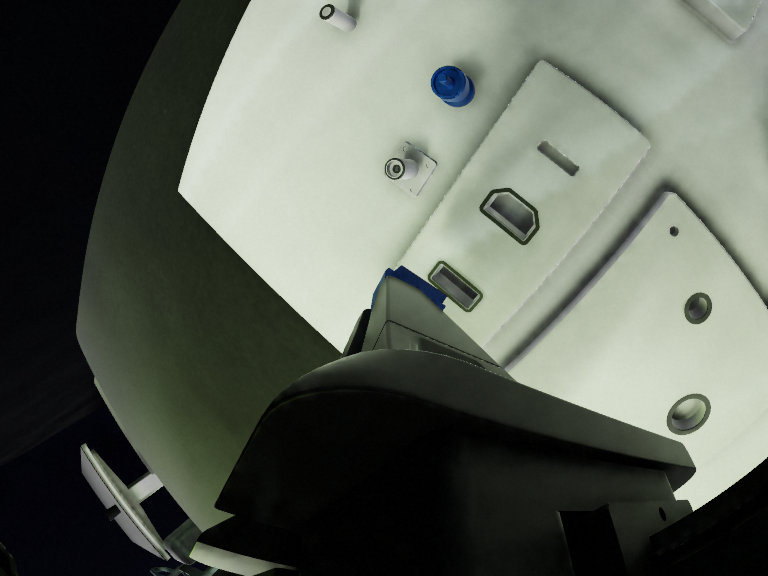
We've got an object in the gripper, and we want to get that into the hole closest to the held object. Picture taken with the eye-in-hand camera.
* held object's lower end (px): [419, 287]
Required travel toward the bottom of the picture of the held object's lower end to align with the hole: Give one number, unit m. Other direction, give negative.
0.008
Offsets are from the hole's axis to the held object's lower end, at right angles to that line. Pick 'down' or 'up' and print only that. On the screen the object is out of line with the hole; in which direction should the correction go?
down
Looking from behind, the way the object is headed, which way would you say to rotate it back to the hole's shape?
Clockwise.
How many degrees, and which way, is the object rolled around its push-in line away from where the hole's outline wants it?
5° counterclockwise.
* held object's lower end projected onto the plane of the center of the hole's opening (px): [444, 266]
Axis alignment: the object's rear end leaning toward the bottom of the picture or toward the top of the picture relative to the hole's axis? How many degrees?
down, 3°
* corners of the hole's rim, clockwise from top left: [441, 264], [479, 295], [467, 308], [431, 278]
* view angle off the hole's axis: 23°
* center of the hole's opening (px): [454, 286]
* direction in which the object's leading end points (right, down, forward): [0.40, -0.34, 0.85]
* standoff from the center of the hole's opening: 0.029 m
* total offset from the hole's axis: 0.009 m
